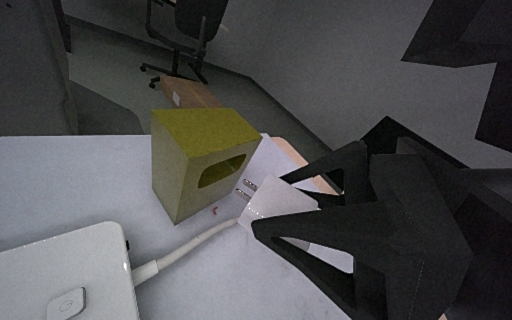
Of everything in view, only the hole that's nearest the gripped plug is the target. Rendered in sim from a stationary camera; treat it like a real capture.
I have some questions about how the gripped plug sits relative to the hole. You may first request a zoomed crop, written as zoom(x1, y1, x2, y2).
zoom(150, 110, 290, 250)
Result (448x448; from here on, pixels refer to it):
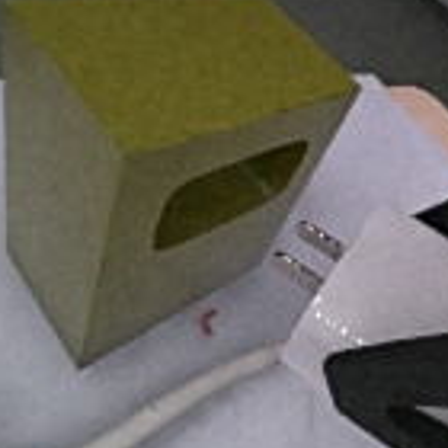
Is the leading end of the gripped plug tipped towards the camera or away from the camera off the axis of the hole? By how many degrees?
5° towards
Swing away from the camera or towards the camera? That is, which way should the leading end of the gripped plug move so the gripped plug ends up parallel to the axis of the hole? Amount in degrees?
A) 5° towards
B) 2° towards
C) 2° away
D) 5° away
D
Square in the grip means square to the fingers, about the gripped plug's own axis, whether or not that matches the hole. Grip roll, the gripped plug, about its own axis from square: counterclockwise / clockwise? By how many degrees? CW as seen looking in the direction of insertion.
8° counterclockwise
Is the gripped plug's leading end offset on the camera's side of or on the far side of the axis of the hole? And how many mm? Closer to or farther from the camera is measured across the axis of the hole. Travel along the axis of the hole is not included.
Hard to tell from this view: somewhere between 11.0 mm to the camera's side and 1.0 mm to the camera's side. I'd look again from closer, or from another side.
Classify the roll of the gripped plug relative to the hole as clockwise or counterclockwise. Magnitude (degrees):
6° counterclockwise
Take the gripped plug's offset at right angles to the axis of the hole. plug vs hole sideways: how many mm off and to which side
1.4 mm, right
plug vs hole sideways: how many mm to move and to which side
1.4 mm, left
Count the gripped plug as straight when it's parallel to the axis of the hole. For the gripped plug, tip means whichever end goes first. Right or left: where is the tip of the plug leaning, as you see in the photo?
left
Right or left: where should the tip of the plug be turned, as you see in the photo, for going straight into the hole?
right
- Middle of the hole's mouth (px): (237, 192)
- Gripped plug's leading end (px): (284, 240)
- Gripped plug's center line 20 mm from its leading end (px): (347, 281)
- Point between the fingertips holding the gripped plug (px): (369, 301)
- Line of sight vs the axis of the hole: 67°
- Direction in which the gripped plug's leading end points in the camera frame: [-0.84, -0.51, 0.16]
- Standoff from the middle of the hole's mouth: 21.2 mm
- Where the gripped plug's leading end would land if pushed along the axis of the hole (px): (237, 185)
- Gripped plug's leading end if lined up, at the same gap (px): (283, 246)
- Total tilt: 16°
